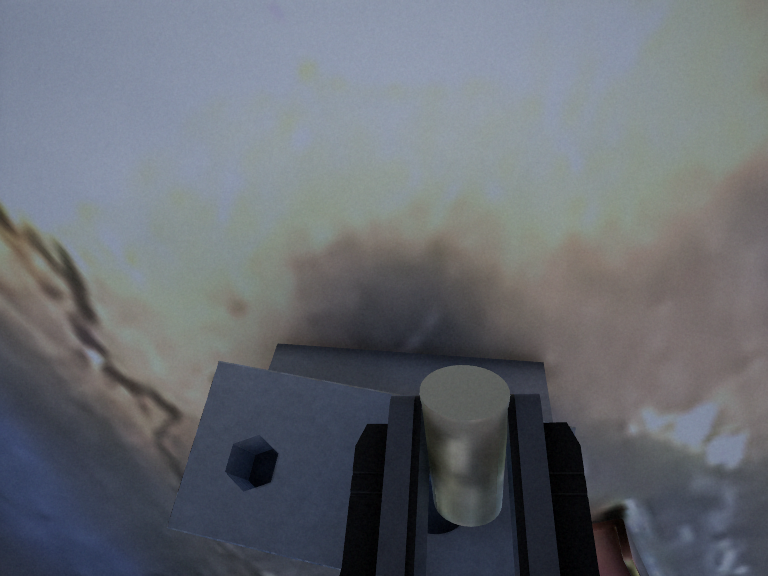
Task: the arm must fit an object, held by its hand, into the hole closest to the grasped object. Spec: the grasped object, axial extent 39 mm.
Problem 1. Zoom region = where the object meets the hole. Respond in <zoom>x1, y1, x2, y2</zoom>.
<zoom>350, 286, 640, 576</zoom>
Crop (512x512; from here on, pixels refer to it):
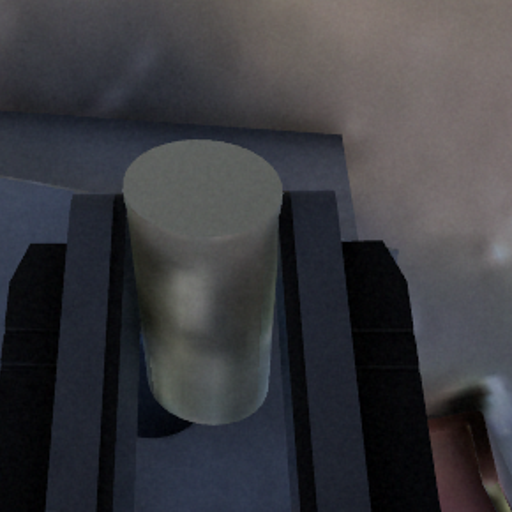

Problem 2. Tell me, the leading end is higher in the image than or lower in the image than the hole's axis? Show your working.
Leading end at [207, 381], hole at [147, 381]
Gap along the axis ≈ 36.2 mm
Pushed straight in, it lands at [209, 399]
Its miss has a component of 18.3 px toward the bottom of the picture
Scale that way ≈ 6.42 px/mm
Offset = 18.3 / 6.42 = 2.9 mm
Final answer: lower

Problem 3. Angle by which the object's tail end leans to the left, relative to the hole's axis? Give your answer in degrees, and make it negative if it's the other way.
-1

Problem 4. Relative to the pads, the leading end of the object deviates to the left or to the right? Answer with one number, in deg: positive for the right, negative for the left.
-2

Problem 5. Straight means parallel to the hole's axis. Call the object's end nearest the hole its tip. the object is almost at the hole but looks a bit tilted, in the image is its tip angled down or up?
its tip is angled down.

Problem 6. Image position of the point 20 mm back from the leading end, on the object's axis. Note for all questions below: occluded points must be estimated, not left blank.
[205, 289]

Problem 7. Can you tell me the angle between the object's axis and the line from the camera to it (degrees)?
33

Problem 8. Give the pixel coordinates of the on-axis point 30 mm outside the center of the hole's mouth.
[135, 364]

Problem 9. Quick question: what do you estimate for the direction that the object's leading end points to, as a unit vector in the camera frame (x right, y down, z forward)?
[0.09, 0.77, 0.63]

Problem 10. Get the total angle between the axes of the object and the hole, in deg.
28
